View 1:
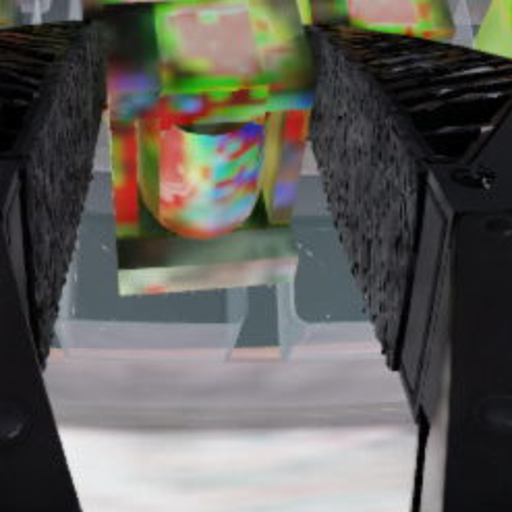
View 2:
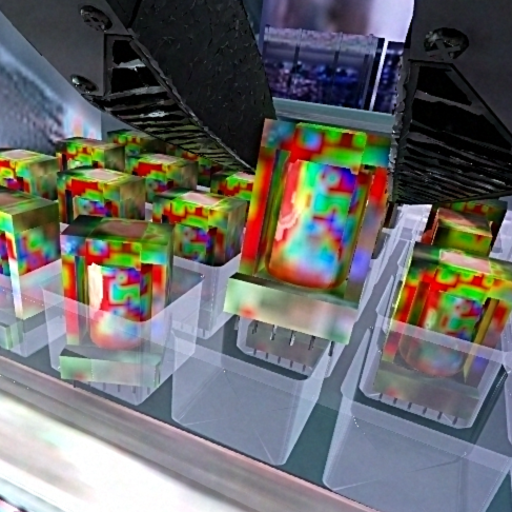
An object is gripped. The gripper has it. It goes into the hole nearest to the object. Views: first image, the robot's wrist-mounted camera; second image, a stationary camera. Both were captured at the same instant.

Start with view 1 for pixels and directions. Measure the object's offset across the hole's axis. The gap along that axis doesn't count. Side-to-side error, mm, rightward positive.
9.5 mm
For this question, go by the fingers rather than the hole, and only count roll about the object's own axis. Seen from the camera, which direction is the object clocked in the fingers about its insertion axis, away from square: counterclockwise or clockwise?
counterclockwise
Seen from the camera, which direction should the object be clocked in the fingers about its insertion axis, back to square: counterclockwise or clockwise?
clockwise
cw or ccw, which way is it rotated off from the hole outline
ccw
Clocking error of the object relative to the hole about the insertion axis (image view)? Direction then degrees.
CCW 6 deg
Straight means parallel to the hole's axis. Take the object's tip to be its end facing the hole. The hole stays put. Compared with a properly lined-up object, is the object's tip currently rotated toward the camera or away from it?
The tip is rotated 9° toward the camera.
